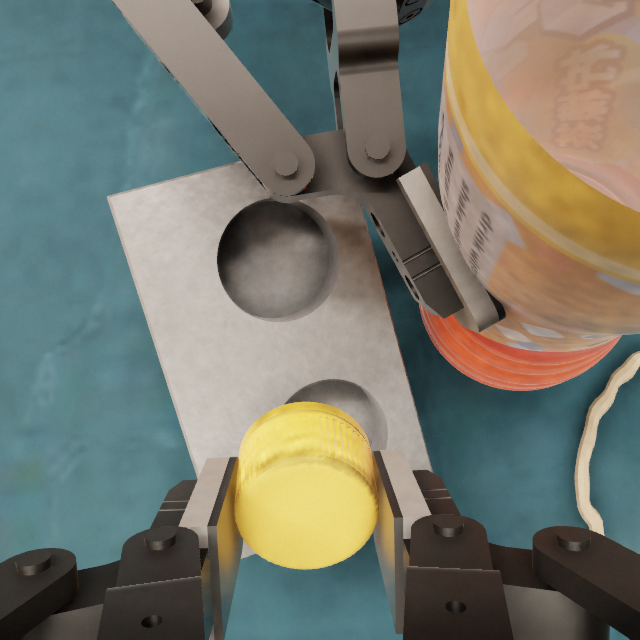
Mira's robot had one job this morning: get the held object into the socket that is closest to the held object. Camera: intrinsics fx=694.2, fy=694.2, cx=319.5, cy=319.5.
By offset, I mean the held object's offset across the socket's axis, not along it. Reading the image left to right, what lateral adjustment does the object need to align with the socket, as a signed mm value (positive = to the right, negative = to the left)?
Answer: +13.5 mm
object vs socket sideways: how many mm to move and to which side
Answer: 13.5 mm, right
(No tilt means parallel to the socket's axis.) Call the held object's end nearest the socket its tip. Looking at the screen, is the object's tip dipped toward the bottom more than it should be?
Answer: No
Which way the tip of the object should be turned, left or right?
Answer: It should be turned to the left.
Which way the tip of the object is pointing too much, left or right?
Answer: It points too much to the right.
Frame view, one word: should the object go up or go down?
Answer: down
